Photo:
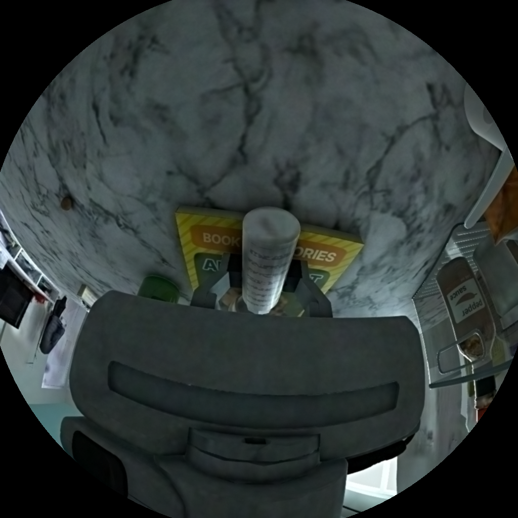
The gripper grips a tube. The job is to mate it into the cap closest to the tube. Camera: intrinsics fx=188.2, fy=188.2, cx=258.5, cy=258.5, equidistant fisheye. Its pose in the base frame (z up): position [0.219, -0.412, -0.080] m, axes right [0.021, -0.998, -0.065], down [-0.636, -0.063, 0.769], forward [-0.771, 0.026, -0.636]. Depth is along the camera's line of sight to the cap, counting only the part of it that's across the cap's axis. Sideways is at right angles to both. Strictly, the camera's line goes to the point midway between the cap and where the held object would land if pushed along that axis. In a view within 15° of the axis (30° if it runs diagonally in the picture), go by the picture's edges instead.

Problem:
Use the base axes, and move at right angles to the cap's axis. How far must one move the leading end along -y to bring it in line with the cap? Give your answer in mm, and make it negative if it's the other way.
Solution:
-4.2

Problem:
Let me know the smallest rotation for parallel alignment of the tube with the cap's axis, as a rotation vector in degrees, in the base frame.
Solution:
[0, 1, -15]

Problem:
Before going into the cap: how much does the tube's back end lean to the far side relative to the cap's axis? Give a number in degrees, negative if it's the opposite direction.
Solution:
-8

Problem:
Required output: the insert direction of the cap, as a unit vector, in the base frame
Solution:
[-0.95, 0.31, 0.03]

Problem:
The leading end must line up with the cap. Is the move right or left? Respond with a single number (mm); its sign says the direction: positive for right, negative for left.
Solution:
-3.9

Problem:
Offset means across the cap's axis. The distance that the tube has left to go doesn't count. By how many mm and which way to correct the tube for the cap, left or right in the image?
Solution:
3.9 mm left

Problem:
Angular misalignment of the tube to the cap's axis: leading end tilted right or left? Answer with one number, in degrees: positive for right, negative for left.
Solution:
+13

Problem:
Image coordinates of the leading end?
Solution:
(259, 302)

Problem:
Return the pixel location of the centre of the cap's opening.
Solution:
(251, 306)

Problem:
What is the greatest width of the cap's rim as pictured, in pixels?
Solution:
29

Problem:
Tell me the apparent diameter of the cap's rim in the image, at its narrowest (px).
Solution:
25

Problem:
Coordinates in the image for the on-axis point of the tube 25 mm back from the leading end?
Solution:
(262, 287)

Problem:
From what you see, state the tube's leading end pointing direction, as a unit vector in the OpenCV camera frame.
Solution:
[-0.07, 0.64, 0.76]

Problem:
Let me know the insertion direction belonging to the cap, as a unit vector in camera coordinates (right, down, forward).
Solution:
[-0.33, 0.61, 0.72]

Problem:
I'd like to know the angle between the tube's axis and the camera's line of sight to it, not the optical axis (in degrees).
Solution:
27

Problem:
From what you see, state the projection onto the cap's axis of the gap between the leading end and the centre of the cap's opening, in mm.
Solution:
10.2

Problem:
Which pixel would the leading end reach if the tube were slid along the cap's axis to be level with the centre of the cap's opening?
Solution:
(255, 307)
